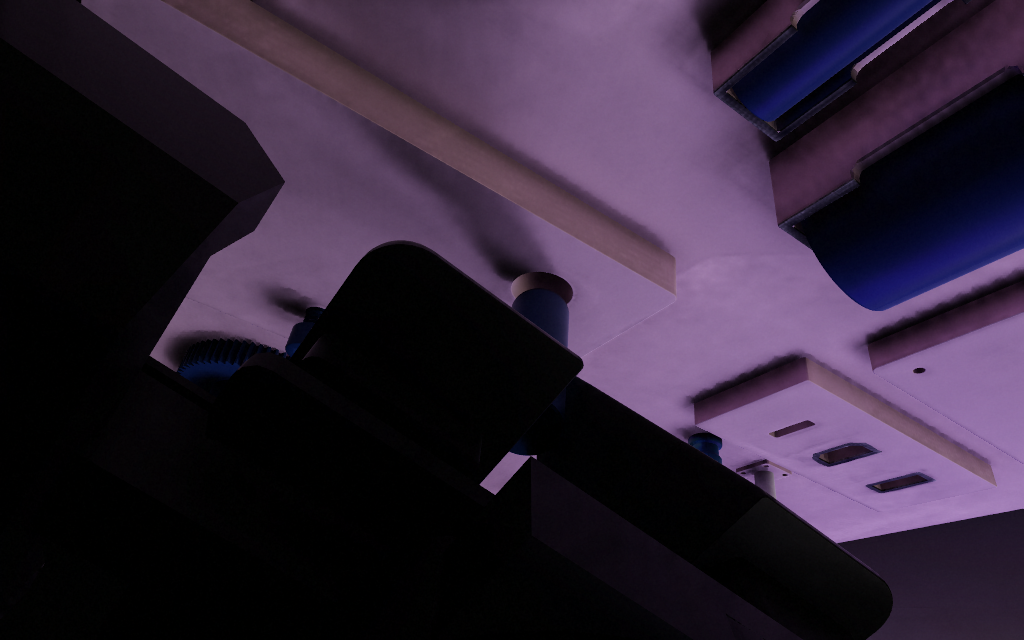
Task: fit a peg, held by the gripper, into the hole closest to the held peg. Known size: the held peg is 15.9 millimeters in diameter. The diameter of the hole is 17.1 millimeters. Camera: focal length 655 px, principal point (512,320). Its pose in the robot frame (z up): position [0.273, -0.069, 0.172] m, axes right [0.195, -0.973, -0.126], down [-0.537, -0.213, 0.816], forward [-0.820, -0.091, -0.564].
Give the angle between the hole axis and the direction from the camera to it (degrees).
53
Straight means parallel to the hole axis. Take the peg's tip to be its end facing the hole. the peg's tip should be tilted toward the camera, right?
yes
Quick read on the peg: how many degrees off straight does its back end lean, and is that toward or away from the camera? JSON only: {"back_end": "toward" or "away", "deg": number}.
{"back_end": "toward", "deg": 26}
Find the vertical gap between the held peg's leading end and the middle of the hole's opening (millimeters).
8.8
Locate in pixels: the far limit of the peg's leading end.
(536,338)
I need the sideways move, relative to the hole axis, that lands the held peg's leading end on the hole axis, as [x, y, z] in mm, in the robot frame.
[-1.9, -0.1, 0.0]
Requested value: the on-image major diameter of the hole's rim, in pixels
61
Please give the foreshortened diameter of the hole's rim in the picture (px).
37
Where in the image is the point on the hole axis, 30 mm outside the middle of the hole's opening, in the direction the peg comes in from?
(530,384)
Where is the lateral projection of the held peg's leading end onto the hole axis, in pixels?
(538,317)
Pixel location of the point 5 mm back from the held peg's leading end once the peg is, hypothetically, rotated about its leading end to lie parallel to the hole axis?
(538,328)
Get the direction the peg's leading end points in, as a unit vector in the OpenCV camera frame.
[0.10, -0.48, 0.87]
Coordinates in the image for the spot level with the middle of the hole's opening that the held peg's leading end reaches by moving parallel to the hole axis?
(543,287)
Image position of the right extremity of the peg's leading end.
(569,317)
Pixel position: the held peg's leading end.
(539,313)
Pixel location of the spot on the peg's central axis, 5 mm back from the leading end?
(538,322)
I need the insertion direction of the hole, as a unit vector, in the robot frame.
[0.00, 0.00, -1.00]
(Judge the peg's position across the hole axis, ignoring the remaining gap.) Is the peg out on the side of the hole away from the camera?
No
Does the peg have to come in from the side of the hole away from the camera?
No
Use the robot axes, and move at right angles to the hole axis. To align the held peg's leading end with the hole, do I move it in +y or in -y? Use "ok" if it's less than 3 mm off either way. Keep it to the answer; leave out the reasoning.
ok
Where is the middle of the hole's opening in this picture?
(541,291)
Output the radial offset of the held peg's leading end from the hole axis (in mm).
1.9
